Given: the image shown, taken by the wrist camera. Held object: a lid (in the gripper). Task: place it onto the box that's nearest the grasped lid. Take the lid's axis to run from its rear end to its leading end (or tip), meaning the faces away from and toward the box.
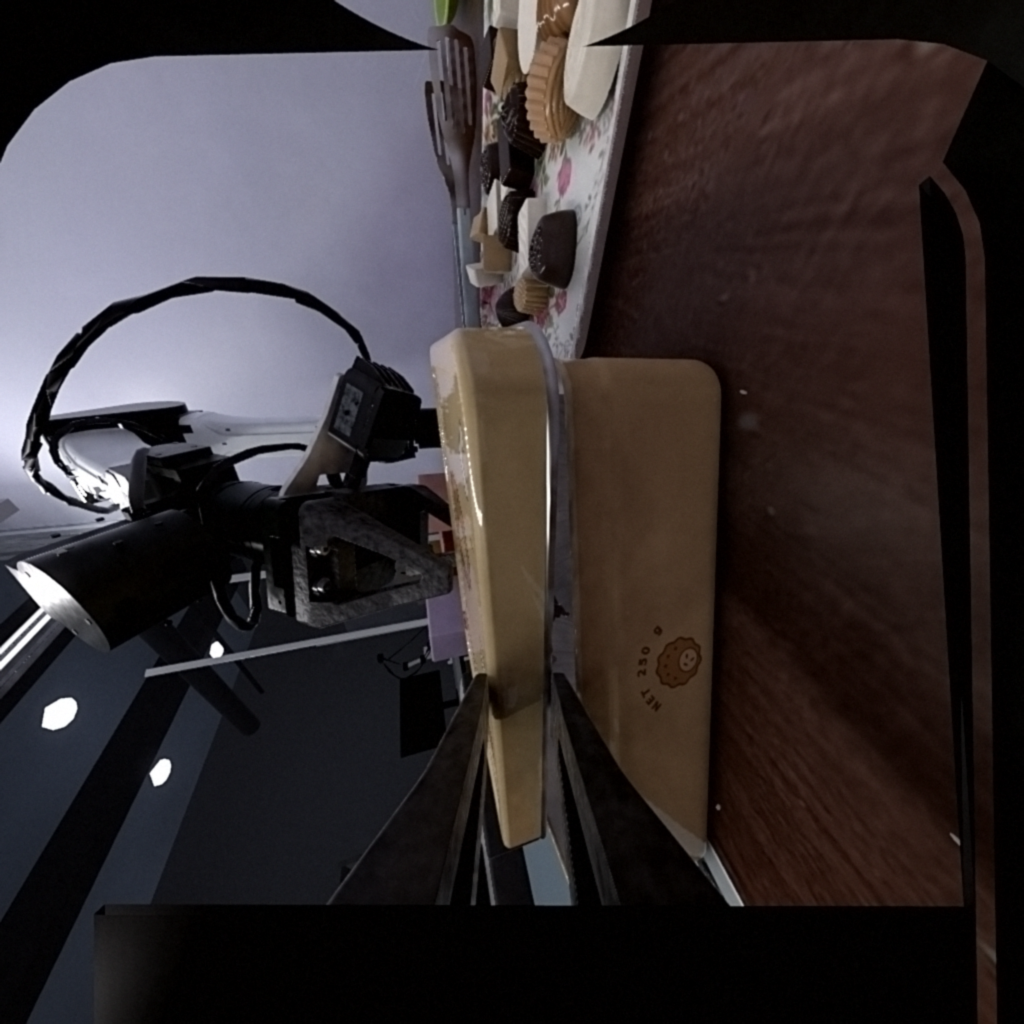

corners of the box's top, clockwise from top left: [480, 413], [565, 340], [588, 939], [503, 703]
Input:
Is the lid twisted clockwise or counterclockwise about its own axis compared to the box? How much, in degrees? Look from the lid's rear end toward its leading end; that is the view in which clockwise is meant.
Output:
clockwise, 17 deg
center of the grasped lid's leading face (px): [502, 580]
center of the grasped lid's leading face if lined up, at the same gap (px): [504, 609]
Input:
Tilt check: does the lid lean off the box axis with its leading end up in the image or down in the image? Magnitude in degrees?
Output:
up, 1 deg
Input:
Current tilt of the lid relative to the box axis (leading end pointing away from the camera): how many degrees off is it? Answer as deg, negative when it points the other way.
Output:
-3
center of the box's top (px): [519, 606]
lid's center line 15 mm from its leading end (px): [469, 587]
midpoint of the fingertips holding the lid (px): [520, 688]
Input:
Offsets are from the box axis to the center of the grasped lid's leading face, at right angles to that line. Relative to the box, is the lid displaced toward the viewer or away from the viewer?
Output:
Toward the viewer
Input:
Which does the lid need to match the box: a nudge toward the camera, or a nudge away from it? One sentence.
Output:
It needs a nudge away from the camera.
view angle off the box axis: 76 deg
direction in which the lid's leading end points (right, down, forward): [0.97, -0.14, 0.22]
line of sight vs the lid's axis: 81 deg
